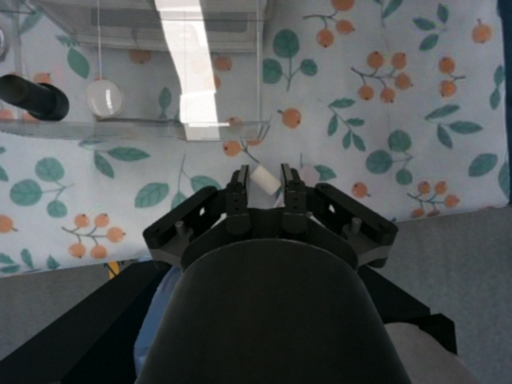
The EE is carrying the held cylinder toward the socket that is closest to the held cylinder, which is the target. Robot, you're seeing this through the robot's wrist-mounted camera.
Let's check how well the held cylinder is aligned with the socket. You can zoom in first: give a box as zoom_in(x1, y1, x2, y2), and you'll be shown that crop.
zoom_in(220, 130, 320, 230)
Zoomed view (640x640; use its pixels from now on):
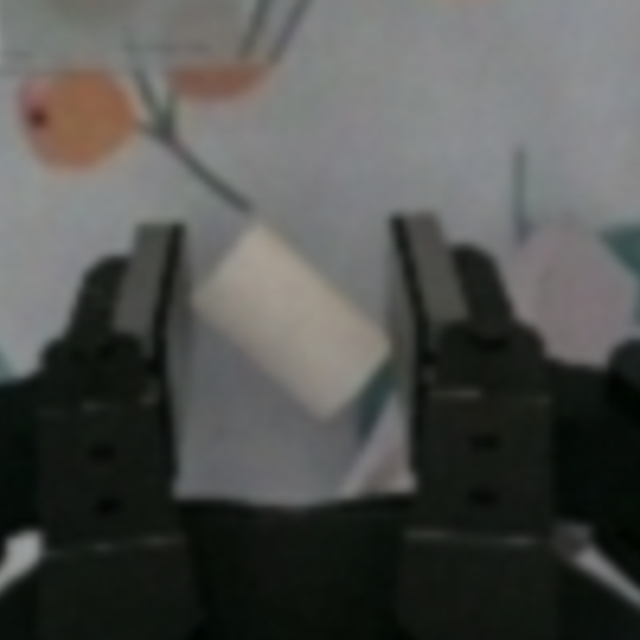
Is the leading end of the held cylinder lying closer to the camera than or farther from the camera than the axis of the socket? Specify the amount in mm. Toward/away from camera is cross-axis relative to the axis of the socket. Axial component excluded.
Unclear from this view: somewhere between 5.0 mm closer and 15.0 mm farther. A closer look or another angle would help.
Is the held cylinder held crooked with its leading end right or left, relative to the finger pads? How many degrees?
46° right
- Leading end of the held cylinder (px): [357, 380]
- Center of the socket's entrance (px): [398, 459]
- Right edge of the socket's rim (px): [442, 417]
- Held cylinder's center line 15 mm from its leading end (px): [283, 314]
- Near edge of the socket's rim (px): [407, 469]
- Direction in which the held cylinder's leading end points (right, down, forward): [0.75, 0.66, 0.10]
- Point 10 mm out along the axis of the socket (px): [350, 411]
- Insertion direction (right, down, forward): [0.71, 0.70, 0.08]
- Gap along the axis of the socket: 11.6 mm
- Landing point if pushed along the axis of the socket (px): [412, 435]
